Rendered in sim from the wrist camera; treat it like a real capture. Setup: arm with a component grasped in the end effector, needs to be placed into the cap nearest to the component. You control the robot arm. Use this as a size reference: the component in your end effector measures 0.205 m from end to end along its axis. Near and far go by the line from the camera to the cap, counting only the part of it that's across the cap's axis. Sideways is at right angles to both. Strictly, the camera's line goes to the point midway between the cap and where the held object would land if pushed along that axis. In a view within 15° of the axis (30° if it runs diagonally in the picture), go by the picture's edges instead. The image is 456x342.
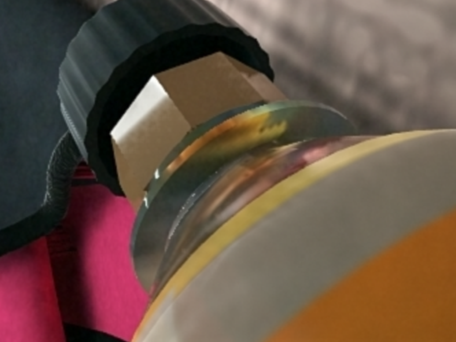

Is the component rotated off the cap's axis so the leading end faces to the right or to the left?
right
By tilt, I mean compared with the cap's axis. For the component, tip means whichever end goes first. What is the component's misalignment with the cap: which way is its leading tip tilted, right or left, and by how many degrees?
Right, 2 degrees
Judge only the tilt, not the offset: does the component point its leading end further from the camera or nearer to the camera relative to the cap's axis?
nearer
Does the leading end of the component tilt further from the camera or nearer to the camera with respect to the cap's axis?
nearer
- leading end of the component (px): (192,128)
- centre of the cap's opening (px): (185,117)
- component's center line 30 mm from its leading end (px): (313,294)
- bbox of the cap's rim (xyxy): [98, 35, 264, 192]
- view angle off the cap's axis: 45°
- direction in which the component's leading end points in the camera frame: [-0.41, -0.48, 0.78]
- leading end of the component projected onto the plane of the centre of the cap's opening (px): (184,118)
